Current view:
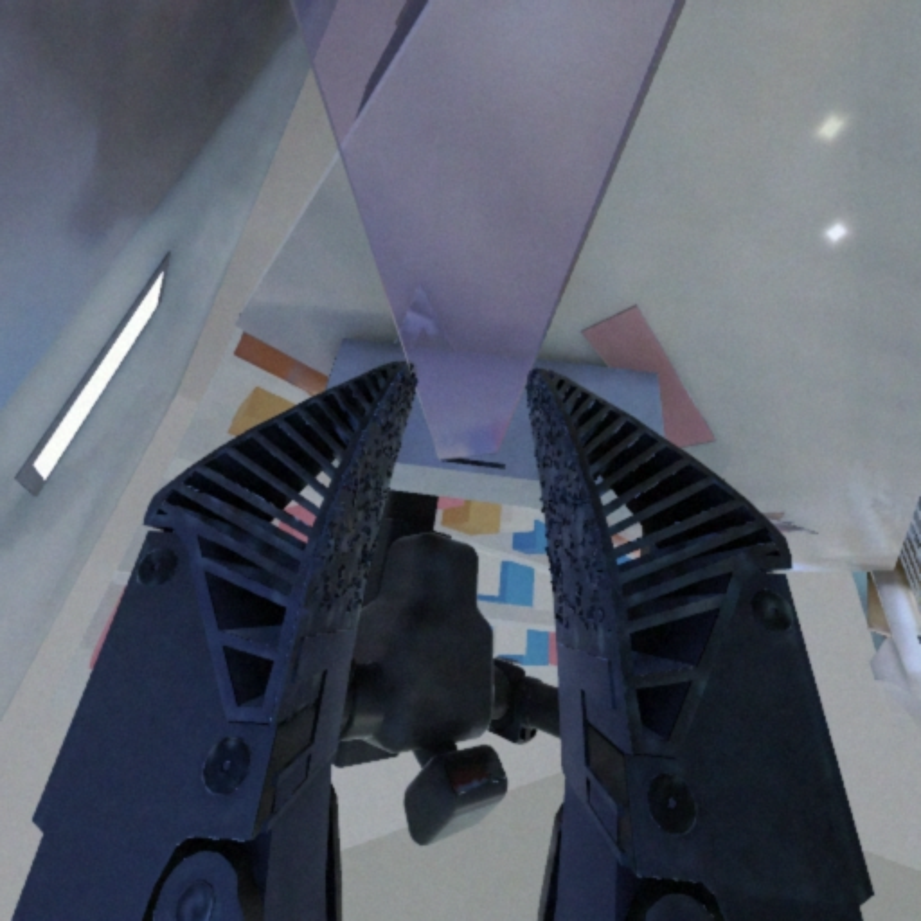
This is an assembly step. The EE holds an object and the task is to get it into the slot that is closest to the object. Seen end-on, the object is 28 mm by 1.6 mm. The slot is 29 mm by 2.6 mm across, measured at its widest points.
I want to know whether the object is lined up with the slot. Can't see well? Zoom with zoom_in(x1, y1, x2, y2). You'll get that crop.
zoom_in(330, 290, 590, 550)
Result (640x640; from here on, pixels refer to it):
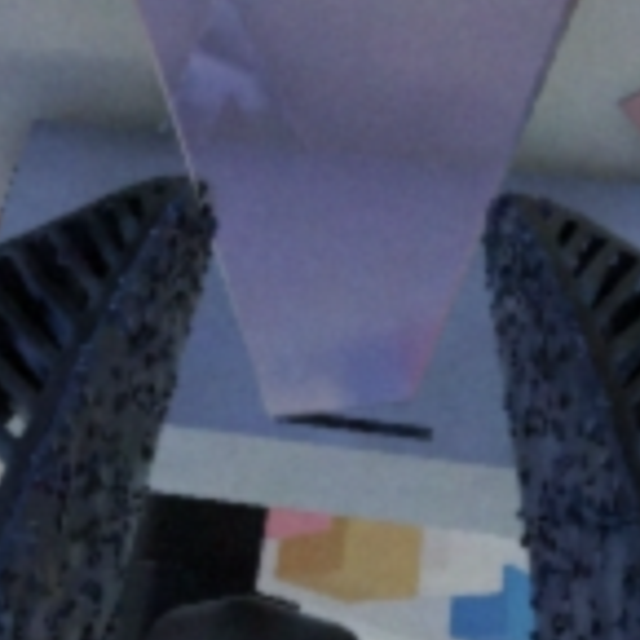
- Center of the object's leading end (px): [340, 408]
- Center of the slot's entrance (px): [352, 424]
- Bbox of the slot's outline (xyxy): [284, 410, 421, 438]
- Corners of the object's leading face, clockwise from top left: [269, 413], [408, 396], [410, 404], [270, 420]
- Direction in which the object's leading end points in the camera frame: [0.01, 0.21, 0.98]
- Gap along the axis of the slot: 11 mm
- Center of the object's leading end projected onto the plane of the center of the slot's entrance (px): [338, 430]
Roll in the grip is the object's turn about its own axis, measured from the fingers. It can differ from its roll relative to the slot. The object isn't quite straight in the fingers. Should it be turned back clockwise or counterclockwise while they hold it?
It should be turned back clockwise, 10.6 degrees.
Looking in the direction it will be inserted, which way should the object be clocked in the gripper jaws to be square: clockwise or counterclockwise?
Clockwise
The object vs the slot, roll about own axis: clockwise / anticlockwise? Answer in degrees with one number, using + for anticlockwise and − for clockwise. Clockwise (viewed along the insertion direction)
14.6
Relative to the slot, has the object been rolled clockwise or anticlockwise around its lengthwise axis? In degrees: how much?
Anticlockwise, 14.6 degrees
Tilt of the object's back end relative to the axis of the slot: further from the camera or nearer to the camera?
Nearer
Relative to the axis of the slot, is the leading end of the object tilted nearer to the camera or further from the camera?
Further
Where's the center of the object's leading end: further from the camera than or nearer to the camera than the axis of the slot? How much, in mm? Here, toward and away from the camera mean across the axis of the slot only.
Nearer, 2 mm
